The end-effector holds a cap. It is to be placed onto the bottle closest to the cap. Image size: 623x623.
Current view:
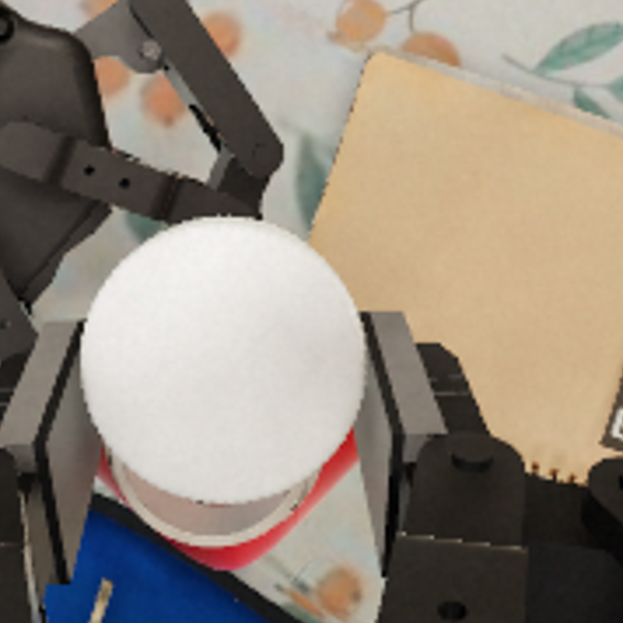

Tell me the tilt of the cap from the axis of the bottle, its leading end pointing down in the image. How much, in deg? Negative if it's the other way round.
-6

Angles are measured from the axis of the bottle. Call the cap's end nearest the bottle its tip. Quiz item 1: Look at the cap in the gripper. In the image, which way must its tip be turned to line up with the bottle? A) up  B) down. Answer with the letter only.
B

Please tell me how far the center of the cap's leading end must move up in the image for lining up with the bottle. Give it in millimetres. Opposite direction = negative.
-17

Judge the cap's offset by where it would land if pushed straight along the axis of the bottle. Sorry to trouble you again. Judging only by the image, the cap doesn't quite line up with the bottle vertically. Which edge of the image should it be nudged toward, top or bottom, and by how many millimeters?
Bottom, 17 mm

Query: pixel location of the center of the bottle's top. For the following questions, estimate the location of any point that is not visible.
(211, 450)

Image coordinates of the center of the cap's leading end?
(225, 347)

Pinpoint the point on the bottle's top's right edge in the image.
(313, 450)

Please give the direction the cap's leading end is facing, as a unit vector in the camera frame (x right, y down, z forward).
[0.02, -0.22, 0.98]

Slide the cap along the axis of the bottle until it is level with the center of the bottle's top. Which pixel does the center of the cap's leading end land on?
(227, 345)
